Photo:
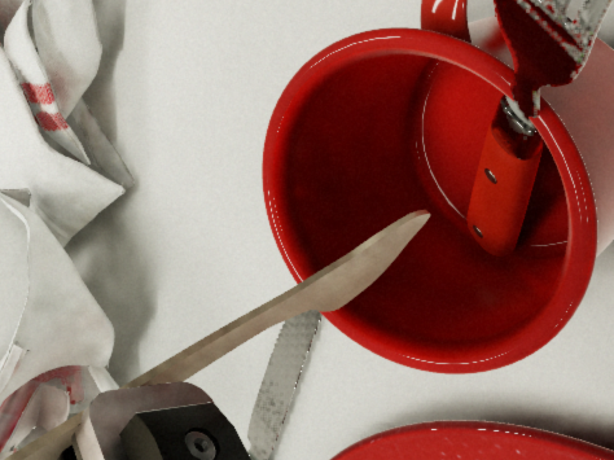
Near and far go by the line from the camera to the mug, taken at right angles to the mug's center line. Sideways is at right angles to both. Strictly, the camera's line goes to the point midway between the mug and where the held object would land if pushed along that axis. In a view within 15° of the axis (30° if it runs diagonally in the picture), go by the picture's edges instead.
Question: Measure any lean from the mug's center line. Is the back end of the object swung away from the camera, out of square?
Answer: No
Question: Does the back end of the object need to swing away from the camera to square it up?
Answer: Yes
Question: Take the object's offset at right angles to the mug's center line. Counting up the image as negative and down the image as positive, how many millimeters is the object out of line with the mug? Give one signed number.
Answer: +6.9 mm
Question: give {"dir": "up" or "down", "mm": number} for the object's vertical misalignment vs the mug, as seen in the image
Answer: {"dir": "down", "mm": 6.9}
